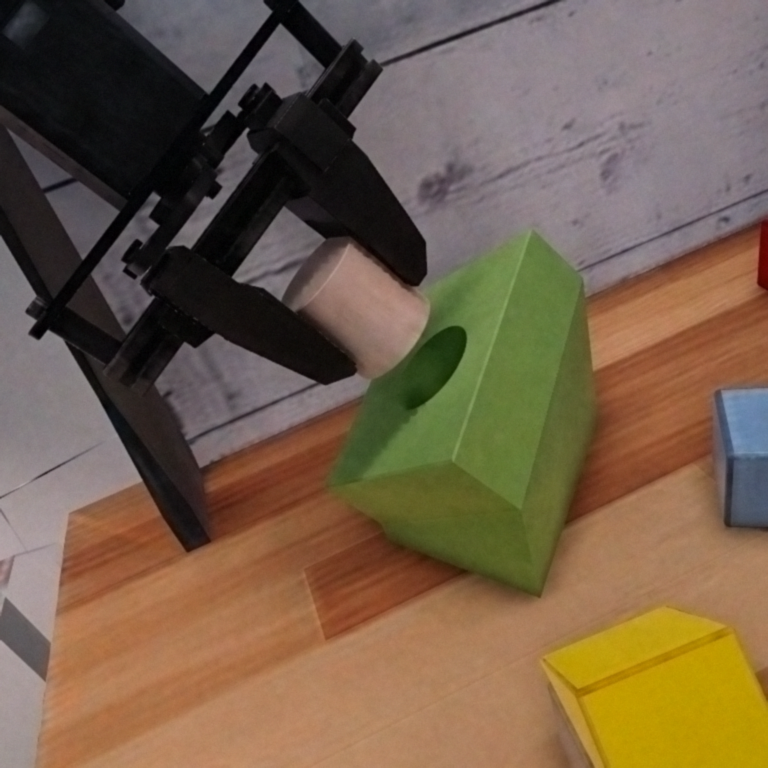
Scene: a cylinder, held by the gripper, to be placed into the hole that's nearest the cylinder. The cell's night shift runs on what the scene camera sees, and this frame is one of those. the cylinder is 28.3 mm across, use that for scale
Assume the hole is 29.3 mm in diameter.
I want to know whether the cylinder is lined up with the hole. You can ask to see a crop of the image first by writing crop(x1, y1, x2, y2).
crop(250, 200, 490, 440)
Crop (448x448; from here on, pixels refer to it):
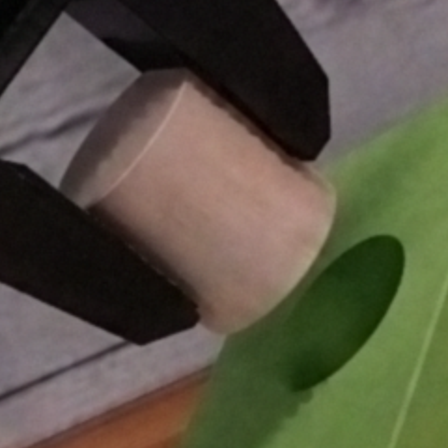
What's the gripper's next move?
Swing the cylinder's tail end 3.5° away from the viewer, pivoting on its leading end. Move the cylinder 0.22 cm away from the viewer. Then guide it straight in.
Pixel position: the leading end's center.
x=268, y=256
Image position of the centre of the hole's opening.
x=336, y=311
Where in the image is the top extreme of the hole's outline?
x=394, y=236
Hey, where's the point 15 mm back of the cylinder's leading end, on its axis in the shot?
x=194, y=196
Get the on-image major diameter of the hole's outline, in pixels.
189
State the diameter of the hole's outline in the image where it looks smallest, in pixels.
79
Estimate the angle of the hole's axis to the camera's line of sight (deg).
65.4
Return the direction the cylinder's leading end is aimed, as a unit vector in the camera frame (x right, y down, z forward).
[0.72, 0.55, 0.44]
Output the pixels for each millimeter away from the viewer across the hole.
2.7
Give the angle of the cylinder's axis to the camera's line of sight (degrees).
66.1
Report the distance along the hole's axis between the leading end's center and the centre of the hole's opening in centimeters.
1.52 cm
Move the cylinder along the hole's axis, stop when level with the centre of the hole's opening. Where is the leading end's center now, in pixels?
x=342, y=313
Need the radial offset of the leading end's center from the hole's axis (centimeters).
0.22
